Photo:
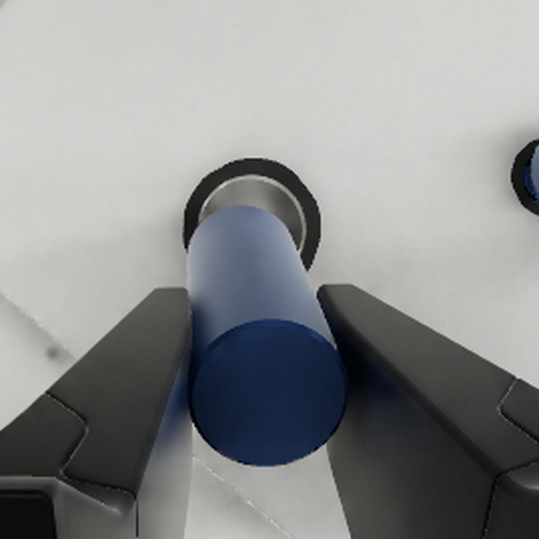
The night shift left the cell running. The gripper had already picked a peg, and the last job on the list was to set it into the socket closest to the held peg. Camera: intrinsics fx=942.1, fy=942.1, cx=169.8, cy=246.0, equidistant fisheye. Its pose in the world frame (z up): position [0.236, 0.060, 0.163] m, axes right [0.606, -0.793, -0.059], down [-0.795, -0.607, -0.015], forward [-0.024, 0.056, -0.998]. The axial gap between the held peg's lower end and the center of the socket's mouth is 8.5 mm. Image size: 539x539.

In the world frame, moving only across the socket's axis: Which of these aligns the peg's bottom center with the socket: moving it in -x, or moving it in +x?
+x
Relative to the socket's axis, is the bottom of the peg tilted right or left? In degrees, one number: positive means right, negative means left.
-2
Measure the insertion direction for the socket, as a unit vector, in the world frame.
[0.00, 0.00, -1.00]
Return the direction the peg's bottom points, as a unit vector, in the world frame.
[0.19, 0.20, -0.96]
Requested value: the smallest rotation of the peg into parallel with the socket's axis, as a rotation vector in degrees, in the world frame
[-11, 11, 0]
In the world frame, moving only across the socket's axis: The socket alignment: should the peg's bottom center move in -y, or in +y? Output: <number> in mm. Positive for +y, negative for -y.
1
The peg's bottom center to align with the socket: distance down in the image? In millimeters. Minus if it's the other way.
-4
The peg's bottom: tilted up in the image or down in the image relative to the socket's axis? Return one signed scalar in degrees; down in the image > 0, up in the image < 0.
-16
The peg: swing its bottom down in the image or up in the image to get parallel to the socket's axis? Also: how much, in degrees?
16° down
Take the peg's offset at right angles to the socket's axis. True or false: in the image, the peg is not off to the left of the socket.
False
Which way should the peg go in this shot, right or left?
It should go right.
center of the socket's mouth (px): (252, 229)
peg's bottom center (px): (241, 257)
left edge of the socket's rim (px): (197, 229)
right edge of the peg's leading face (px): (295, 256)
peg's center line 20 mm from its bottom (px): (249, 299)
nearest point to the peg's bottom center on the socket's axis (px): (253, 227)
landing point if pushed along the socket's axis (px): (240, 257)
